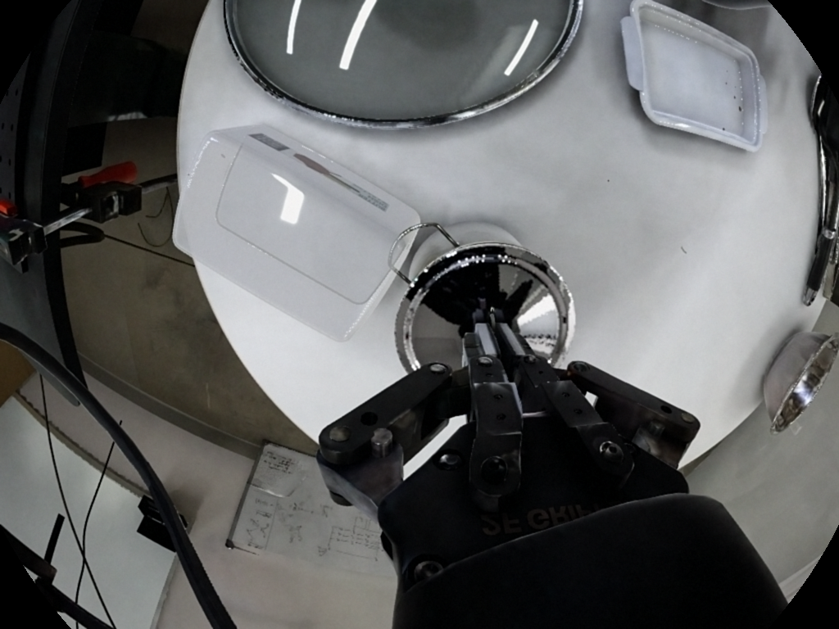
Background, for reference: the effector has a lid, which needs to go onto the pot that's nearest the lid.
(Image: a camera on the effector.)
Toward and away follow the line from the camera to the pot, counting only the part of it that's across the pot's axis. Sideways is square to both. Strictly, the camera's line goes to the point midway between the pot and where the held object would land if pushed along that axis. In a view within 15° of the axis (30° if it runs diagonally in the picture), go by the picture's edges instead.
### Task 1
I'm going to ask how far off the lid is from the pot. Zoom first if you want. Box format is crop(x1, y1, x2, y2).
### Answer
crop(360, 140, 630, 410)
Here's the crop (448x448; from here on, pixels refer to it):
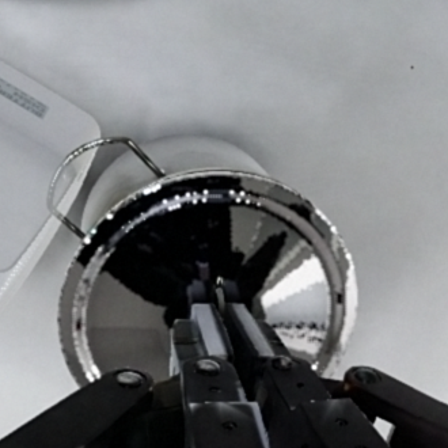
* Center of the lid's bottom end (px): (212, 323)
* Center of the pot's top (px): (209, 311)
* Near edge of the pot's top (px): (163, 177)
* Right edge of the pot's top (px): (345, 265)
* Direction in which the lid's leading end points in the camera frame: [0.04, -0.42, 0.91]
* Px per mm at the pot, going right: 3.0
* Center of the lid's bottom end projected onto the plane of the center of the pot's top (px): (209, 313)
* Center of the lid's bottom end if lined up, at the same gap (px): (212, 321)

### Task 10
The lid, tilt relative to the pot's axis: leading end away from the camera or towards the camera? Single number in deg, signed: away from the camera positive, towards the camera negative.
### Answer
4

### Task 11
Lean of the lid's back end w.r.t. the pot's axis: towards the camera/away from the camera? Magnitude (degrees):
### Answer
Towards, 4 degrees
